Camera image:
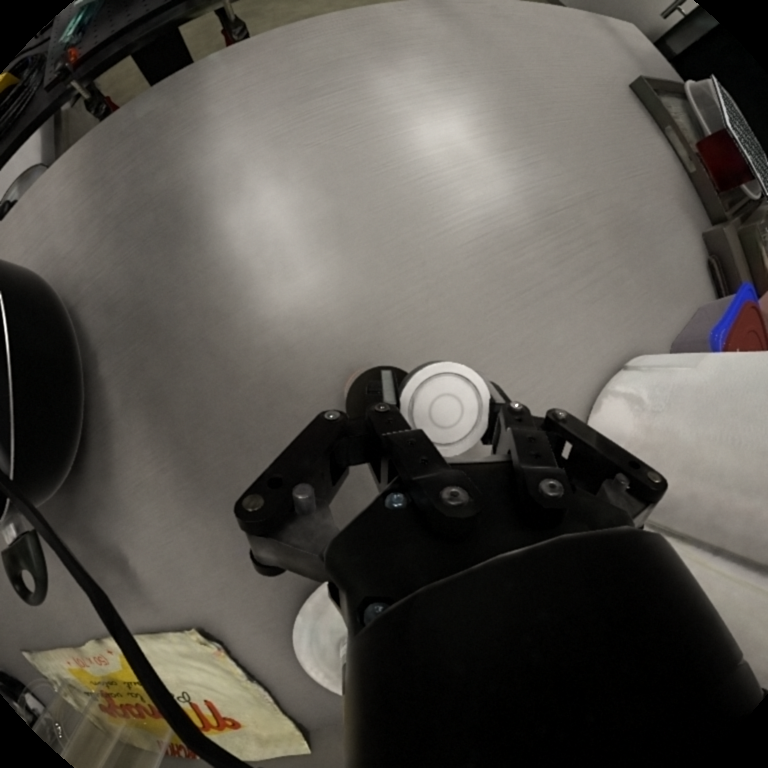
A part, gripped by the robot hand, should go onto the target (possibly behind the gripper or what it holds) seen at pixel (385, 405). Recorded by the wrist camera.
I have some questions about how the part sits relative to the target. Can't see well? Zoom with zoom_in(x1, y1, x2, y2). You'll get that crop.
zoom_in(330, 250, 590, 510)
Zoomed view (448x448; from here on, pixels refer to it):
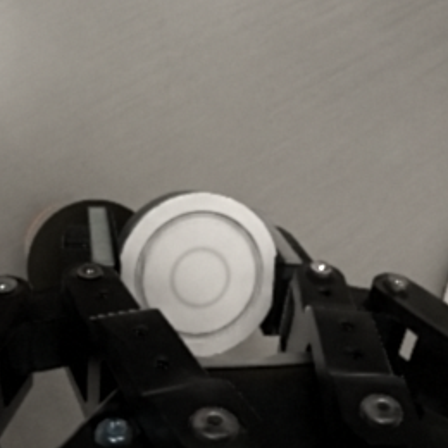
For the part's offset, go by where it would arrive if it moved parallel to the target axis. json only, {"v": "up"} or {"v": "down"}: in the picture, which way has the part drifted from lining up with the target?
{"v": "up"}
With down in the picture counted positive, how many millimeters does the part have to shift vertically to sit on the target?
2.2 mm
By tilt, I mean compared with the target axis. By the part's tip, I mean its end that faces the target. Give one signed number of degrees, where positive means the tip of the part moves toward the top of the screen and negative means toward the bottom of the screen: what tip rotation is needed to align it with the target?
-5
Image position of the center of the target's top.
(95, 267)
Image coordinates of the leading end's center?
(188, 268)
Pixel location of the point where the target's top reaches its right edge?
(162, 266)
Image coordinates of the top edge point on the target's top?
(95, 198)
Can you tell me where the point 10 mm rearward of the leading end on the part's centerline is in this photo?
(197, 275)
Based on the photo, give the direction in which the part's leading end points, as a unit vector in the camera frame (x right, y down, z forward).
[-0.07, -0.13, 0.99]
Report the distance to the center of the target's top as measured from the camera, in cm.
17.2 cm
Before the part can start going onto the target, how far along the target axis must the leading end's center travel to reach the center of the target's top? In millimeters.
Hard to tell from nearly end-on: roughly 20 to 38 mm. A look from the side would help.
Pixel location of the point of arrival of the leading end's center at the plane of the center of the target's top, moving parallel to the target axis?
(166, 259)
